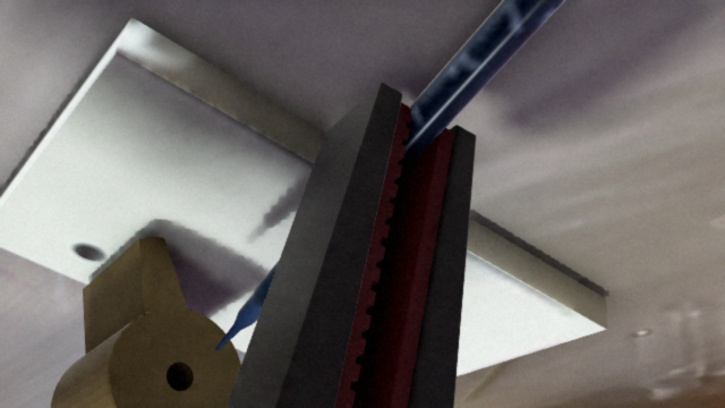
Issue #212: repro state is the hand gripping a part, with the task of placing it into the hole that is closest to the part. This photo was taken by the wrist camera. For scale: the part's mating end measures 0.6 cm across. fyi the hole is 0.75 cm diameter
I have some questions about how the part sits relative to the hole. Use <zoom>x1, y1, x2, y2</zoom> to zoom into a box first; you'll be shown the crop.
<zoom>130, 238, 300, 408</zoom>
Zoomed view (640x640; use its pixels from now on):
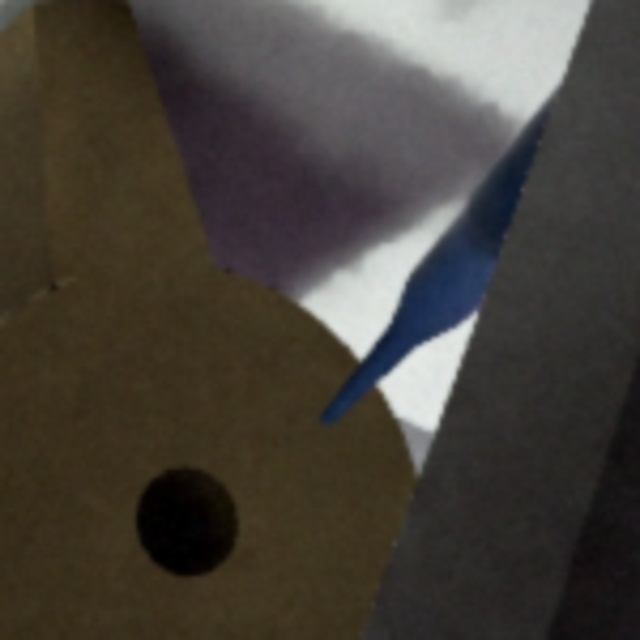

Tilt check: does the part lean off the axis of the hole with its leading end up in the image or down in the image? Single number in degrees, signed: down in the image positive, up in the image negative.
+12

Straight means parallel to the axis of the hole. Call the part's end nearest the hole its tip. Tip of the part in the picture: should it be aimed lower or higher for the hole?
higher

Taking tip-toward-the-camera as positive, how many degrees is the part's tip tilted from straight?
5 degrees

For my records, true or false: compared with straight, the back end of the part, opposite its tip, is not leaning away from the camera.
False

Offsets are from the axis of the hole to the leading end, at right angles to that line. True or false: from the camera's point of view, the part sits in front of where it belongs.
False

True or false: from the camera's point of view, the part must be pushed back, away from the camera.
False
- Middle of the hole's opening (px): (187, 521)
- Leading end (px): (326, 419)
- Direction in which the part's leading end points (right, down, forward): [-0.54, 0.59, 0.60]
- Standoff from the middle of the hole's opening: 10.8 mm
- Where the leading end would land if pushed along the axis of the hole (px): (255, 458)
